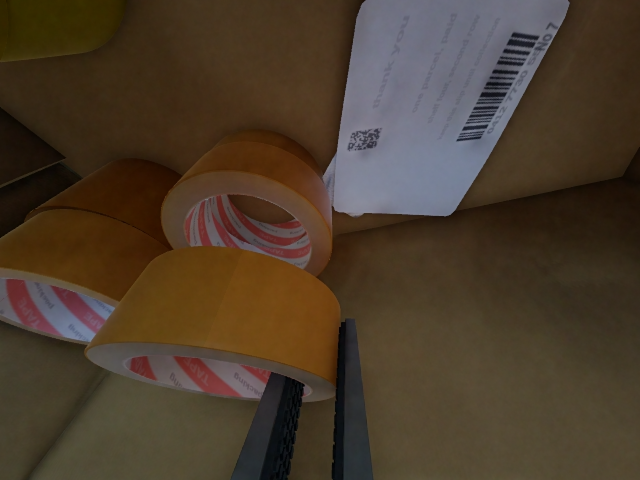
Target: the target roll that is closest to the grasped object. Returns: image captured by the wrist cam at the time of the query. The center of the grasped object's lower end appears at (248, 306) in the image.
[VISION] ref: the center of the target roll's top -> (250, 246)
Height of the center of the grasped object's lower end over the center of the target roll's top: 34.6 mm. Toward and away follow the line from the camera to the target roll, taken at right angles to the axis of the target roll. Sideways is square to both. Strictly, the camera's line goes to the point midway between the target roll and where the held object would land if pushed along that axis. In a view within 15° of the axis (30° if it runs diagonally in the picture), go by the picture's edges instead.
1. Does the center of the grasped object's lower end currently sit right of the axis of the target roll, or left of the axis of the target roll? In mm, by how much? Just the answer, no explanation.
9 mm right
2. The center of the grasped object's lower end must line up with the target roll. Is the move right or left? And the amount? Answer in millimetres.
9 mm left
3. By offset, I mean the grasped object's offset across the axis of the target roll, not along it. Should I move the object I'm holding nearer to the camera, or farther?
I should move it nearer.
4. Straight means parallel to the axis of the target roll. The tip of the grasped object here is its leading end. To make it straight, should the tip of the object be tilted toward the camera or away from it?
The tip should be tilted 4° away from the camera.
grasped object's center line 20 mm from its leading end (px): (235, 345)
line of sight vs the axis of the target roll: 49°
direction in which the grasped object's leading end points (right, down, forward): [0.07, -0.73, 0.68]
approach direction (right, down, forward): [0.02, -0.69, 0.72]
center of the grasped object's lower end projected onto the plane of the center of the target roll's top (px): (261, 258)
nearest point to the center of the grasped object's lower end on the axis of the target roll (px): (233, 295)
